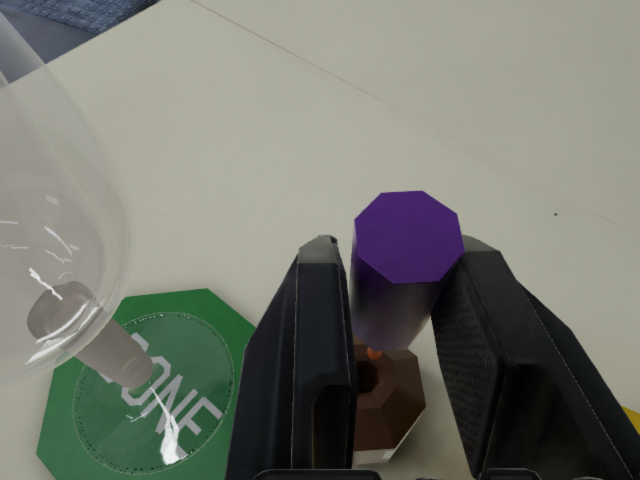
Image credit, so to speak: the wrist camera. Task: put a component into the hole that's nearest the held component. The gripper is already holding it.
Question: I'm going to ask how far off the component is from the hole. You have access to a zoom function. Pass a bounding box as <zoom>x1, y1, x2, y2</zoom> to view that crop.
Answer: <zoom>300, 280, 430, 410</zoom>
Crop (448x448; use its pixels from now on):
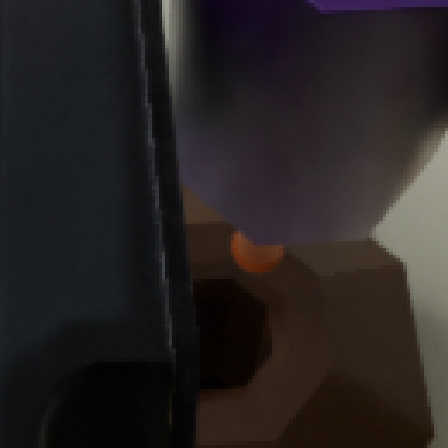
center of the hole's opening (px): (216, 328)
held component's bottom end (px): (255, 254)
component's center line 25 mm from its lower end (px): (280, 167)
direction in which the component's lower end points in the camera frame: [0.02, 0.48, 0.88]
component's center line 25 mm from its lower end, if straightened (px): (274, 146)
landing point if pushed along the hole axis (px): (245, 312)

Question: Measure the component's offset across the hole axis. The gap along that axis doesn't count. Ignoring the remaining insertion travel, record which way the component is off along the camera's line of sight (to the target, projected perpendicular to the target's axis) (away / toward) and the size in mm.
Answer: Away, 2.2 mm

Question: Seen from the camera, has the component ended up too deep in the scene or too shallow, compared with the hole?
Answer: Too deep

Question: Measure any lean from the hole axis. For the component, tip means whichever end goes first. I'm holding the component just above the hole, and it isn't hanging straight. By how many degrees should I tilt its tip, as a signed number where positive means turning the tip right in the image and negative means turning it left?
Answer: 2°

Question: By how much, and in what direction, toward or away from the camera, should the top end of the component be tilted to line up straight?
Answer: 4° away from the camera
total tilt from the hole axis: 4°
